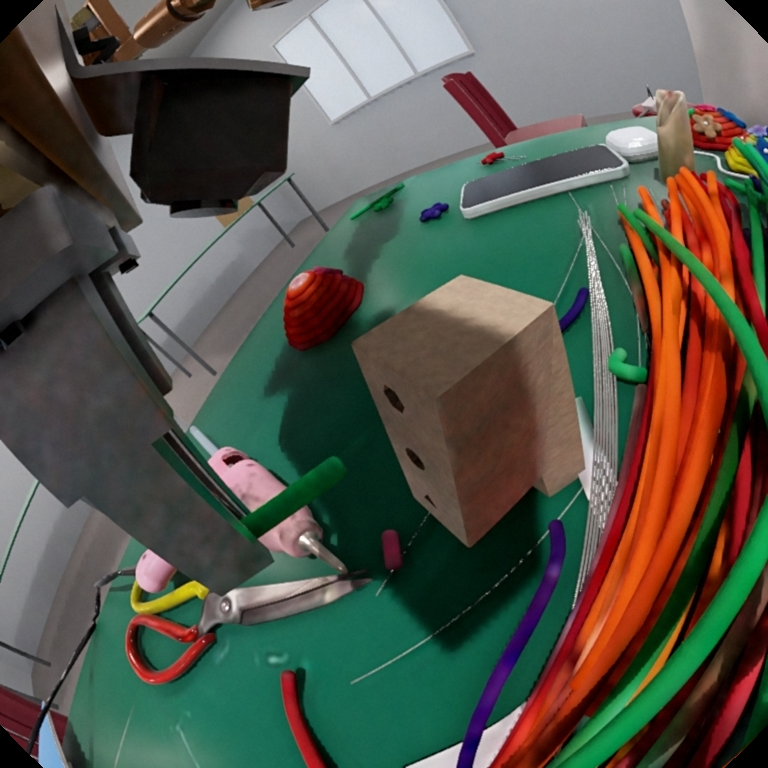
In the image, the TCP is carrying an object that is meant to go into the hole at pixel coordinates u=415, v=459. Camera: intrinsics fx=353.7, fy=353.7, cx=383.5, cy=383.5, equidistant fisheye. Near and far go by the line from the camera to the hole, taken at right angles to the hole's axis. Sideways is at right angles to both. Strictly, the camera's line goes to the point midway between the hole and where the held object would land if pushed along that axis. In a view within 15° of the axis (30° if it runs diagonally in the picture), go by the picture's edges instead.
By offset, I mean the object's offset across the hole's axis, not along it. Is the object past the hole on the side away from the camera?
Yes
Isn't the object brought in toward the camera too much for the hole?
No
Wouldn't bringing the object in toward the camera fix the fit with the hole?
Yes
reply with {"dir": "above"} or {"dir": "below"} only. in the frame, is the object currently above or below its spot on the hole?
{"dir": "above"}
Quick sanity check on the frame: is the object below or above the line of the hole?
Above
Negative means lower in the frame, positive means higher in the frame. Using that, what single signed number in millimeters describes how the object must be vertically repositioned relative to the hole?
-10 mm
